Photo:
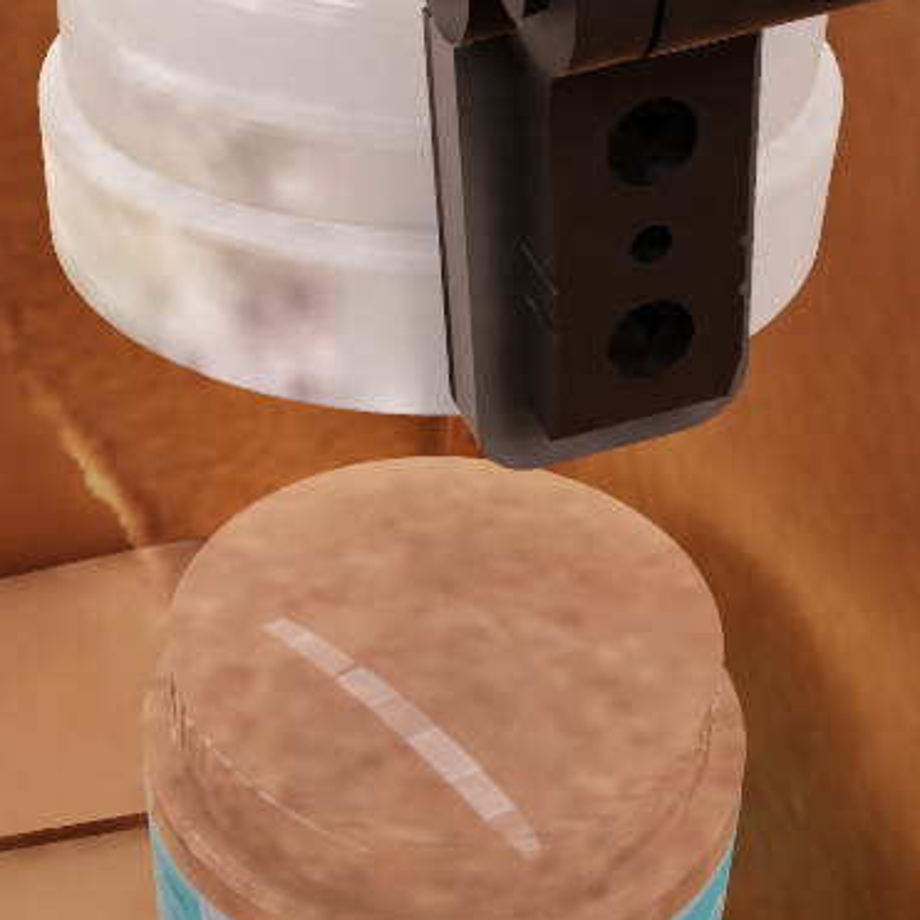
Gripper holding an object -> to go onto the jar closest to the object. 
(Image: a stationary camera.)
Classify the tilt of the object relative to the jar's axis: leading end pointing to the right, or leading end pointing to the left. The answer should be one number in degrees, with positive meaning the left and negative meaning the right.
1
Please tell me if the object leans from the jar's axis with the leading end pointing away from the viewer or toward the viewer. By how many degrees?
1° toward
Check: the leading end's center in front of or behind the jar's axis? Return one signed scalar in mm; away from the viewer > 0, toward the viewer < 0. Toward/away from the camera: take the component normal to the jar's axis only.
-1
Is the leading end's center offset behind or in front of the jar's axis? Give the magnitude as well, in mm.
1 mm in front
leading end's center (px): [427, 200]
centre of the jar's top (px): [440, 621]
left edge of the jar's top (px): [166, 614]
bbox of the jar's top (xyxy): [167, 456, 723, 825]
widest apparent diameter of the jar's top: 556 px
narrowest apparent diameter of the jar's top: 368 px
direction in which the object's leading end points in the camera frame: [0.04, 0.78, 0.62]
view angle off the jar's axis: 48°
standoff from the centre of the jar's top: 54 mm
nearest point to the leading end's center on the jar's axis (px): [451, 193]
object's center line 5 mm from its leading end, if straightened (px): [428, 153]
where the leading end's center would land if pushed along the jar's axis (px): [420, 629]
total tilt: 1°
